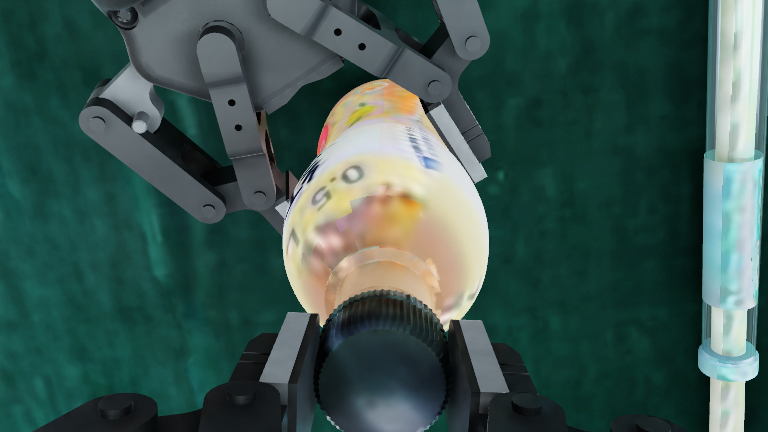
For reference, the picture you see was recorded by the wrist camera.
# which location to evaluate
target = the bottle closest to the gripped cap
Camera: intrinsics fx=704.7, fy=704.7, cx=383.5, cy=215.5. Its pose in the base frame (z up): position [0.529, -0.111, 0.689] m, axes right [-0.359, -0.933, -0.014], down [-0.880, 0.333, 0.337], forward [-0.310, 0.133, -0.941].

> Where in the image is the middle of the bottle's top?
[382, 332]

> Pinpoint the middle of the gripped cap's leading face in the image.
[383, 349]

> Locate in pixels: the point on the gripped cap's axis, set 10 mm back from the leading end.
[382, 370]

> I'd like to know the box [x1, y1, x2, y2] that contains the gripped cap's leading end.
[318, 288, 448, 406]

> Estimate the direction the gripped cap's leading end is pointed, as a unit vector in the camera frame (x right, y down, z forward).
[0.01, -0.28, 0.96]

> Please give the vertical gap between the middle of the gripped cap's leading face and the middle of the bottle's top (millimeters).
7.4

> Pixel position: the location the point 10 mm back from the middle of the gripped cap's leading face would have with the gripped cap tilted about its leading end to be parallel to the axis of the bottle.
[382, 373]

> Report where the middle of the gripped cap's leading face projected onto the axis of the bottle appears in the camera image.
[381, 348]

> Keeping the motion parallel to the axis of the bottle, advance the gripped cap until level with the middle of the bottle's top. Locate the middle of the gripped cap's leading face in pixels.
[383, 333]

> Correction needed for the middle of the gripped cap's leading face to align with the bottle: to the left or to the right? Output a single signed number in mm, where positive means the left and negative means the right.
0.3

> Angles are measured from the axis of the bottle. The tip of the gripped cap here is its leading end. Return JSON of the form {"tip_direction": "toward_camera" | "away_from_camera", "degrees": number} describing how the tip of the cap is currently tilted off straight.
{"tip_direction": "away_from_camera", "degrees": 3}

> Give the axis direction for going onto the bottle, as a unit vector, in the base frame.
[0.00, 0.00, -1.00]

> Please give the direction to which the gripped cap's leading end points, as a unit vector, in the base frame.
[-0.05, 0.03, -1.00]

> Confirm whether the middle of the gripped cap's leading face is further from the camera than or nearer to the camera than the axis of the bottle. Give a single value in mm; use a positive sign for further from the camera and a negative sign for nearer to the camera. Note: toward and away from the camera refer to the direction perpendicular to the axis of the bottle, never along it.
0.3

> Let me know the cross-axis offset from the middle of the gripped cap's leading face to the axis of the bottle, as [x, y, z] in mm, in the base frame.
[0.4, 0.2, 0.0]

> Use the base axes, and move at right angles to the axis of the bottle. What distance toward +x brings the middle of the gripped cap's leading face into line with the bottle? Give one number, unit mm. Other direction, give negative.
0.4
